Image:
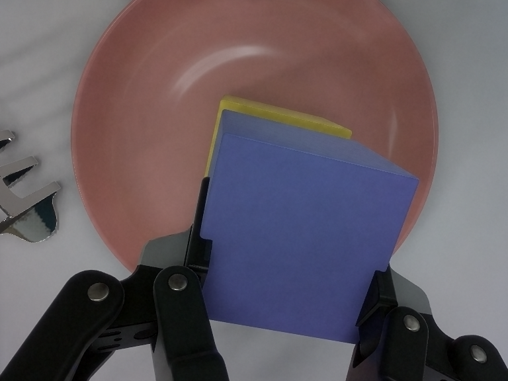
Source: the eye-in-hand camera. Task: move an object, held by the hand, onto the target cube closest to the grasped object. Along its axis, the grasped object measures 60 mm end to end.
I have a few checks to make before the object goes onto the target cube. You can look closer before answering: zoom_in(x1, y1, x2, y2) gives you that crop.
zoom_in(100, 30, 390, 320)
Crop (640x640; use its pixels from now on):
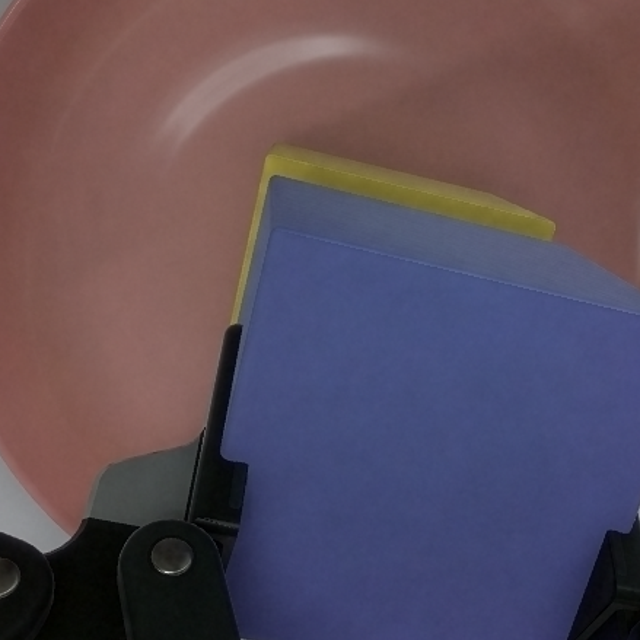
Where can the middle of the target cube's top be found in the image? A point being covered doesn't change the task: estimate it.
x=377, y=333
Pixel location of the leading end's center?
x=383, y=353
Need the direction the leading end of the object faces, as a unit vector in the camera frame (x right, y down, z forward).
[-0.07, -0.30, 0.95]
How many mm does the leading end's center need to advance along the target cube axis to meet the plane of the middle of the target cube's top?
Can't tell exactly when looking along the axis: roughly 0 to 16 mm. A look from the side would help.
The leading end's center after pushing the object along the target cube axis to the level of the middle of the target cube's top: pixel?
x=380, y=347
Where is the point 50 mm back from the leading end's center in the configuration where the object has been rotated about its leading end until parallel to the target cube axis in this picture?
x=415, y=443
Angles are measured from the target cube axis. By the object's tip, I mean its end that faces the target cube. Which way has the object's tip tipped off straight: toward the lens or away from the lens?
Toward the lens, by 3°.
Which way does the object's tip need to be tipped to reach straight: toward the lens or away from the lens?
Away from the lens, by 3°.
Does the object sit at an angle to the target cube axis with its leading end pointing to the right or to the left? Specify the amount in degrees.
Left, 1°
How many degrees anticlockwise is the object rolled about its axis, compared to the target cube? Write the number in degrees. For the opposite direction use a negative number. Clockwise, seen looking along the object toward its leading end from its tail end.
-1
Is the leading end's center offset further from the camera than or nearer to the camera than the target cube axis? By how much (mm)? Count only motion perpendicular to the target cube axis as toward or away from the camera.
Further, 3 mm
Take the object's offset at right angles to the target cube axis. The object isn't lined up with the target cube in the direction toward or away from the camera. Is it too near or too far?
Too far
